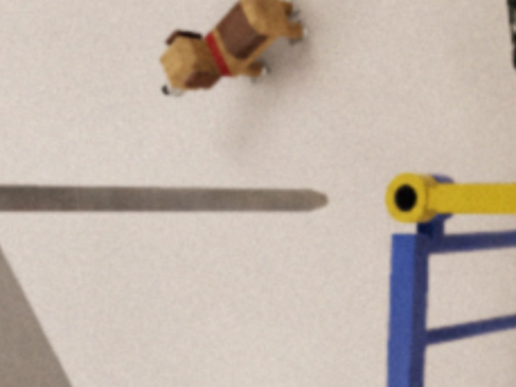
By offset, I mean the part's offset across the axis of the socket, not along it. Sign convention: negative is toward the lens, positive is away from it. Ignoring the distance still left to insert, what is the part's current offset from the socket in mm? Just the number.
8.9
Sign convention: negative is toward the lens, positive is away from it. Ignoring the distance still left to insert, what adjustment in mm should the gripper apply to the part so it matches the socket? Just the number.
-8.9
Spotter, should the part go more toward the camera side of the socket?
Yes
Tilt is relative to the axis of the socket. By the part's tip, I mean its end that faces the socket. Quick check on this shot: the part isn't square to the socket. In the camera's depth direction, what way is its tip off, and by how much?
Toward the camera, 14.0°
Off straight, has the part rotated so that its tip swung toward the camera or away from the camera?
Toward the camera
